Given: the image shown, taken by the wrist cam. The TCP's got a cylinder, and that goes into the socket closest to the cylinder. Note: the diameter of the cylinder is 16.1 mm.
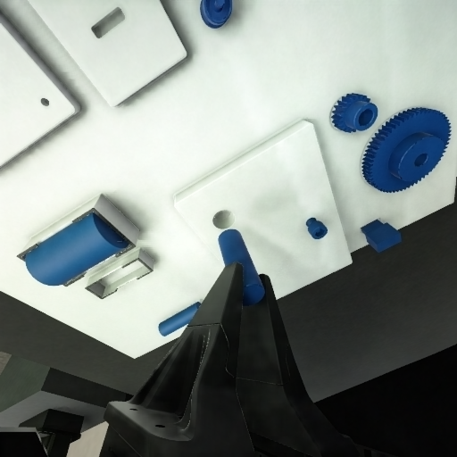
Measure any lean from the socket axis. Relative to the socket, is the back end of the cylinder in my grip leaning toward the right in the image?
Yes
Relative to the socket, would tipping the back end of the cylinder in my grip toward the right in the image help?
No
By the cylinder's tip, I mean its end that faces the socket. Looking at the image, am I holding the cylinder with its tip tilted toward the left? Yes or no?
Yes
